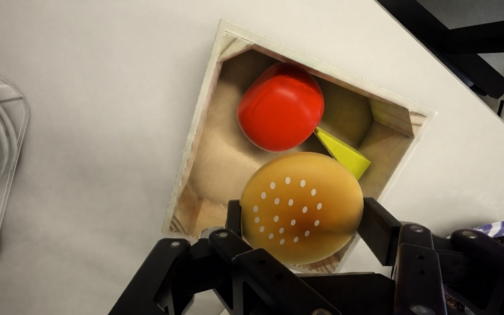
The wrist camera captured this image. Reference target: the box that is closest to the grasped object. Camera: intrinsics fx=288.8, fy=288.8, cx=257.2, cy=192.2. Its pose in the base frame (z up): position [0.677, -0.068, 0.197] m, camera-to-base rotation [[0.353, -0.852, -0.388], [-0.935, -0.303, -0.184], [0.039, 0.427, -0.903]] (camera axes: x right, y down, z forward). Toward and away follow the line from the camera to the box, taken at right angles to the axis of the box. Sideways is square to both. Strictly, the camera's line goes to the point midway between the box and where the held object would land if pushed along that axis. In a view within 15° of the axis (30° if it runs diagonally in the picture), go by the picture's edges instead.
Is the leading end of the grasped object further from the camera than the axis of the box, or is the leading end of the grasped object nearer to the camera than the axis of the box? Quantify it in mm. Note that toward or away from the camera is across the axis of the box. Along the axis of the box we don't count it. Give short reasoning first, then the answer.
Leading end at [298, 207], box at [288, 177]
Gap along the axis ≈ 21.8 mm
Pushed straight in, it lands at [292, 191]
Its miss has a component of 15.0 px further from the camera
Scale that way ≈ 1.43 px/mm
Offset = 15.0 / 1.43 = 10.5 mm
Answer: 10.5 mm further

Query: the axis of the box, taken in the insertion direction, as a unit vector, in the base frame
[0.00, 0.00, -1.00]

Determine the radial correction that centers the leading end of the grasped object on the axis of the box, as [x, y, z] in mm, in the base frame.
[8.2, 6.6, 0.0]

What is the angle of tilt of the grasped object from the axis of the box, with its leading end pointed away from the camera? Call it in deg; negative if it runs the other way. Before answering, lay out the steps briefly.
Leading end at [298, 207]
10 mm back along its center line: [301, 217]
If it were straight, that would be at [301, 216]
The difference has a component of 0.5 px further from the camera
At about 1.59 px/mm, that's 0.5 / 1.59 = 0.3 mm
Its back end leans asin(0.3 / 10) = 2° that way, so its leading end points nearer to the camera
Answer: -2

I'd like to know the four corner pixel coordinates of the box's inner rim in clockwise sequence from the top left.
[224, 30], [428, 117], [331, 275], [167, 229]

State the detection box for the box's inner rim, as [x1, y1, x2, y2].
[167, 30, 428, 275]
